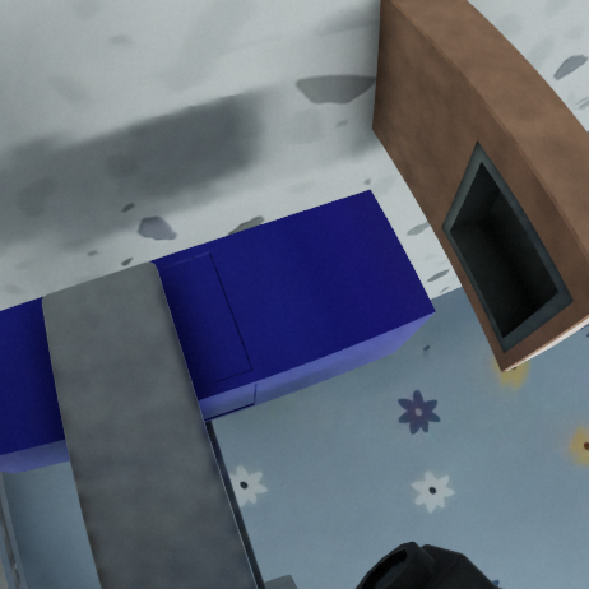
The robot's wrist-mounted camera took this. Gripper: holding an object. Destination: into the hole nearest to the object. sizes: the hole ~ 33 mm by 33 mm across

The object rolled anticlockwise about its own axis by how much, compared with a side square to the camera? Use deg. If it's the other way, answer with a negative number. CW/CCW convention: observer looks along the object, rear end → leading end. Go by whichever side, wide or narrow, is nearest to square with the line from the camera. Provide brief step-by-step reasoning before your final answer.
Across its leading end, its midline runs from (358, 224) to (412, 334)
Square to the camera, that would run from (362, 216) to (405, 337)
So it's rolled about 17° anticlockwise
Answer: 17
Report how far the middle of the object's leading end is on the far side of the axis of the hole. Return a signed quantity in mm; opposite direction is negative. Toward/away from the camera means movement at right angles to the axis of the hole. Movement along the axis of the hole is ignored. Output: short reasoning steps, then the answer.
Leading end at (385, 277), hole at (496, 256)
Gap along the axis ≈ 27.9 mm
Pushed straight in, it lands at (482, 237)
Its miss has a component of 6.1 px further from the camera
Scale that way ≈ 1.91 px/mm
Offset = 6.1 / 1.91 = 3.2 mm
Answer: 3.2
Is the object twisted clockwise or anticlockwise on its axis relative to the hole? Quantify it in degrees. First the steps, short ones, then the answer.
Across its leading end, its midline runs from (358, 224) to (412, 334)
Matched to the hole, that would run from (357, 224) to (413, 334)
So it's rolled about 1° clockwise
Answer: 1° clockwise
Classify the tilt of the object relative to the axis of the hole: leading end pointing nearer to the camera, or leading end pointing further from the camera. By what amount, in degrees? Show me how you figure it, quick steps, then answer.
If it were straight, the object would be seen about 74° from end-on
It's seen about 67° from end-on
Its rear end leans 74 - 67 = 7° nearer to the camera, so its leading end points further from the camera
Answer: 7° further
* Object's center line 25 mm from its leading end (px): (286, 313)
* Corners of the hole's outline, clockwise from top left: (481, 161), (558, 292), (503, 338), (449, 231)
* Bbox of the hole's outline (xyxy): [449, 161, 558, 338]
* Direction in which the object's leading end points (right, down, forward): [0.95, -0.31, 0.00]
